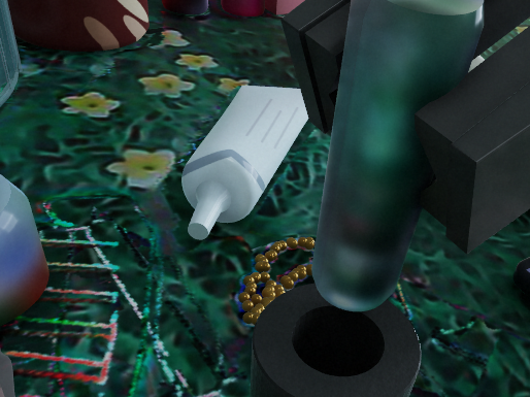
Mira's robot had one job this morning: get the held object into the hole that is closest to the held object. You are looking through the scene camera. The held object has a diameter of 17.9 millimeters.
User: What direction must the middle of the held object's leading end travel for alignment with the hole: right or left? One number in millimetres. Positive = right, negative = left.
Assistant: -0.5
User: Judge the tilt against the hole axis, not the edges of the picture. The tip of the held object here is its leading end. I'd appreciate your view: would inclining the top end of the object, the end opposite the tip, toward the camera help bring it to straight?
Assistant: No
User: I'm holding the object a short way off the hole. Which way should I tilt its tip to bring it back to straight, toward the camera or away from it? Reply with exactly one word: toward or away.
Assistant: toward
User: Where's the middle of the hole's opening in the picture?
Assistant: (338, 339)
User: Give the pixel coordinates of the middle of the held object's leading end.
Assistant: (352, 281)
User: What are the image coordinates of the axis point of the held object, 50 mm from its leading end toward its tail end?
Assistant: (407, 53)
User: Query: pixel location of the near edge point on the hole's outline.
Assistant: (330, 375)
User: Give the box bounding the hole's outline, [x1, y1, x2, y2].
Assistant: [291, 305, 384, 376]
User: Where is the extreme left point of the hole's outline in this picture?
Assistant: (292, 329)
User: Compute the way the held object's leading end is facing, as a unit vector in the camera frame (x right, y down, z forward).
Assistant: [-0.15, 0.64, 0.76]
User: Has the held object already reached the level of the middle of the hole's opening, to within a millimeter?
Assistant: No
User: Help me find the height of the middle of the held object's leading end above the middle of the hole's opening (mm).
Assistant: 18.3 mm
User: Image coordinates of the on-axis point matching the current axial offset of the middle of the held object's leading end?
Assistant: (350, 281)
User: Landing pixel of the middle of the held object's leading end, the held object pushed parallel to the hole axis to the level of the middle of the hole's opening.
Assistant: (340, 339)
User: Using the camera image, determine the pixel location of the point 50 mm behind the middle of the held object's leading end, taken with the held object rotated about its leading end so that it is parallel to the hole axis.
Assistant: (403, 35)
